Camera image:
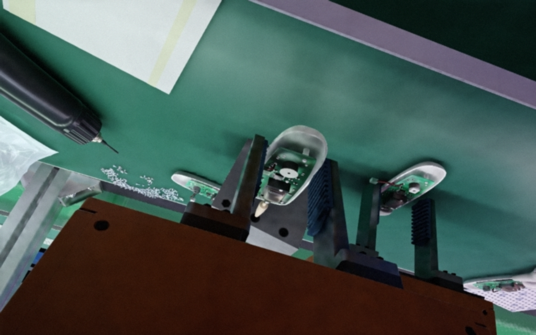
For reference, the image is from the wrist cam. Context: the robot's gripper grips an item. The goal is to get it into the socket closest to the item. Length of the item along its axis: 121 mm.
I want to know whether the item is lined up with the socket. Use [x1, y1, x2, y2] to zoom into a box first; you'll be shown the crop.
[200, 170, 300, 270]
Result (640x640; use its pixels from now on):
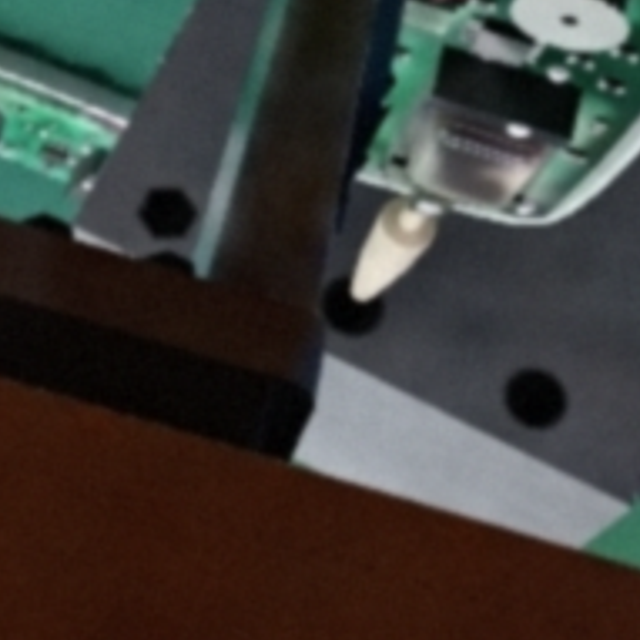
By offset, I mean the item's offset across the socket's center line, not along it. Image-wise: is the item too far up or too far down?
Too far down
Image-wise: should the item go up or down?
Up
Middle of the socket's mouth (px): [351, 306]
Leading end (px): [361, 291]
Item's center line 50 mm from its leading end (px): [467, 136]
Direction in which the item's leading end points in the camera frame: [-0.25, 0.45, 0.86]
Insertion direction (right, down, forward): [-0.25, 0.45, 0.86]
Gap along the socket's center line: 10.3 mm
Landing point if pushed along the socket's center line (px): [343, 317]
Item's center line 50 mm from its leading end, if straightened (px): [465, 135]
